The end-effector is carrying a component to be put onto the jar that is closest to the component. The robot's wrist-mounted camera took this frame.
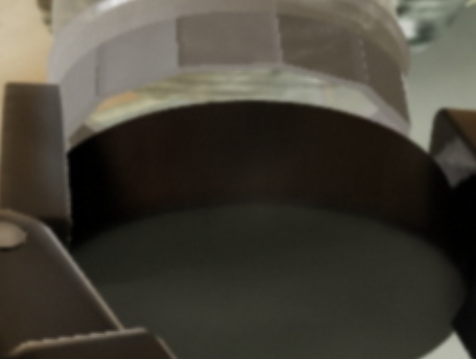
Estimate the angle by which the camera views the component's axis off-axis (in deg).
60.5
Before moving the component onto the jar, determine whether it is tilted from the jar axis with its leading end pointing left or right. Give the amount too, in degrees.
0.5° right
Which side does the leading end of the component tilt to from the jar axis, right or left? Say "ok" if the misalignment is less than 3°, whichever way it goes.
ok
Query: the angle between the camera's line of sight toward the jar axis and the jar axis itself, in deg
62.6
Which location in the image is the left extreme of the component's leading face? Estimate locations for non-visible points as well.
[36, 223]
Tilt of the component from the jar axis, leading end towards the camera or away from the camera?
Away
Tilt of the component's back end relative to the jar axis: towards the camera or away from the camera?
Towards
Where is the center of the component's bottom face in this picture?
[237, 215]
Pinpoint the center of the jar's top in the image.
[231, 156]
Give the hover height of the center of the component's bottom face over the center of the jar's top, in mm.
8
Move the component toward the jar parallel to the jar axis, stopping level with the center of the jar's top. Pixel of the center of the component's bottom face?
[232, 158]
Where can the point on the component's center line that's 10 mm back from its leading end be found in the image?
[244, 290]
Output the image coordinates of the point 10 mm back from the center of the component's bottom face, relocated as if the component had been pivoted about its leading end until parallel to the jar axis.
[245, 293]
